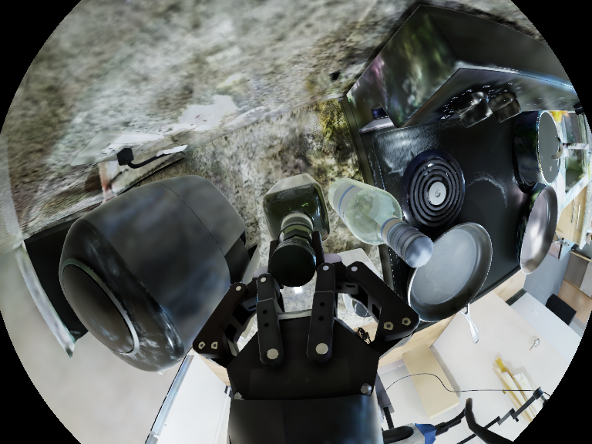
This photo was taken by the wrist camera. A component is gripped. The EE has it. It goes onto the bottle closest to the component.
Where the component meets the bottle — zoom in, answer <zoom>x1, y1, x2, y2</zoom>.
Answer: <zoom>240, 200, 340, 300</zoom>
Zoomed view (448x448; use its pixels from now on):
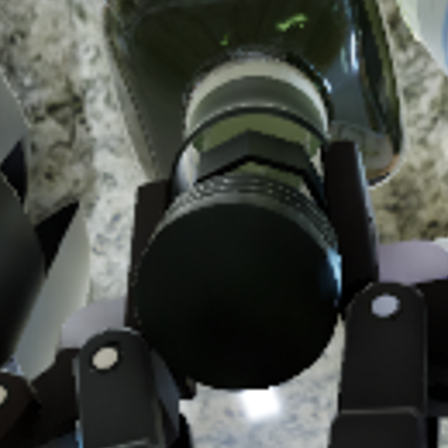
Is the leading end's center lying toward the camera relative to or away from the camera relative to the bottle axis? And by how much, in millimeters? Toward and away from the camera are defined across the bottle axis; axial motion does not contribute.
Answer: Away, 4 mm
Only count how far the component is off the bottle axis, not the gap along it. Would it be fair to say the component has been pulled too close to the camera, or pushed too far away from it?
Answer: pushed
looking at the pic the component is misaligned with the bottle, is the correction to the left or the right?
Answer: to the right
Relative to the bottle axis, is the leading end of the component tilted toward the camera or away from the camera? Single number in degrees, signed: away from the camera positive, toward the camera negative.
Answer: +4
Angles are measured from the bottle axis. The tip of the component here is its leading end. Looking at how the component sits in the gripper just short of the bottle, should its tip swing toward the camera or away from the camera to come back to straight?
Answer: Its tip should swing 4° toward the camera.
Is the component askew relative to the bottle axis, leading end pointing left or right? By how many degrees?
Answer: Right, 5°
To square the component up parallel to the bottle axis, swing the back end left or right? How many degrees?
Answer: Right, 5°
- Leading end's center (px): (246, 262)
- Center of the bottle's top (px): (256, 225)
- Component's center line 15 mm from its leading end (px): (236, 298)
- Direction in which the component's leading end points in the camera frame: [0.09, -0.20, 0.98]
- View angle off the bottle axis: 24°
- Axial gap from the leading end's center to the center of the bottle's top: 5 mm
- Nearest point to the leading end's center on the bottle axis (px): (256, 238)
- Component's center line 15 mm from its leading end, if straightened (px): (245, 305)
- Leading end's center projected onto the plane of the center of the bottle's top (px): (246, 249)
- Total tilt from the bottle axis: 7°
